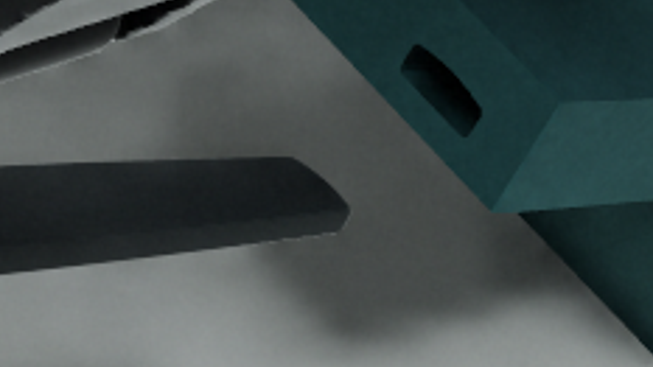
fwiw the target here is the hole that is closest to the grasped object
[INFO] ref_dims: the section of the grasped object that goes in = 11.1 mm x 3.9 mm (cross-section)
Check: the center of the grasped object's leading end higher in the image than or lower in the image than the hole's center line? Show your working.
Leading end at x=323, y=192, hole at x=441, y=88
Gap along the axis ≈ 20.0 mm
Pushed straight in, it lands at x=454, y=183
Its miss has a component of 95.0 px down in the image
Scale that way ≈ 9.63 px/mm
Offset = 95.0 / 9.63 = 9.9 mm
Answer: Lower

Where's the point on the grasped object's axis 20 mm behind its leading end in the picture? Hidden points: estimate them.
x=177, y=202

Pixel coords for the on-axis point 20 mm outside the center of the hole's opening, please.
x=311, y=92

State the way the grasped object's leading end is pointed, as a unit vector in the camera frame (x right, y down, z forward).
[0.59, 0.00, 0.81]

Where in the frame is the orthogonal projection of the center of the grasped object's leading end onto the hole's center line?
x=310, y=92
